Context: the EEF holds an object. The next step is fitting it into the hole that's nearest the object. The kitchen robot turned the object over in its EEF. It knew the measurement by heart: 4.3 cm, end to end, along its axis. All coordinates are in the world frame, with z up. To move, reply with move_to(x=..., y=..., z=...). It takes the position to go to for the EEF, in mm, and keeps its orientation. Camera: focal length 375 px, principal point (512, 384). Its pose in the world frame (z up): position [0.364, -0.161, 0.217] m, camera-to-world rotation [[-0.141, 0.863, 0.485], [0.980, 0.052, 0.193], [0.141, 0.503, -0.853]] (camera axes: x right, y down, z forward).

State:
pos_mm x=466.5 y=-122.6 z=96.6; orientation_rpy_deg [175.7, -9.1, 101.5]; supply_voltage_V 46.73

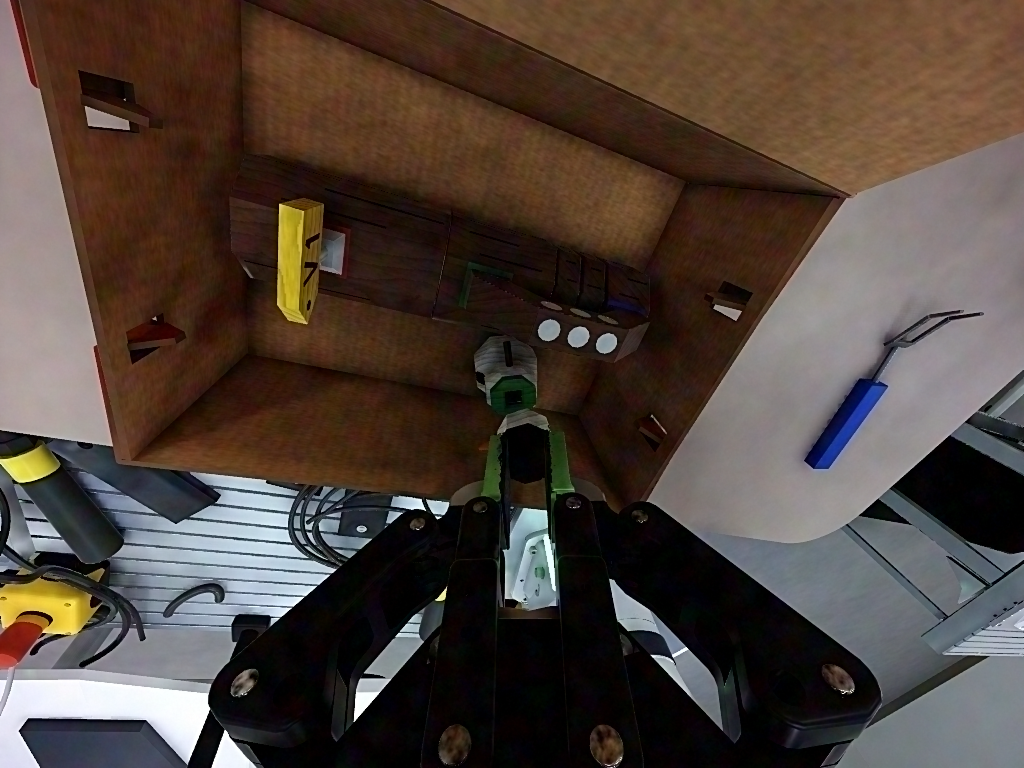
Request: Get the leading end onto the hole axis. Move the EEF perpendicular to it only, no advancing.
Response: move_to(x=466.9, y=-125.5, z=96.6)

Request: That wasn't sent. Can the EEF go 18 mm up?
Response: move_to(x=466.5, y=-122.6, z=114.6)
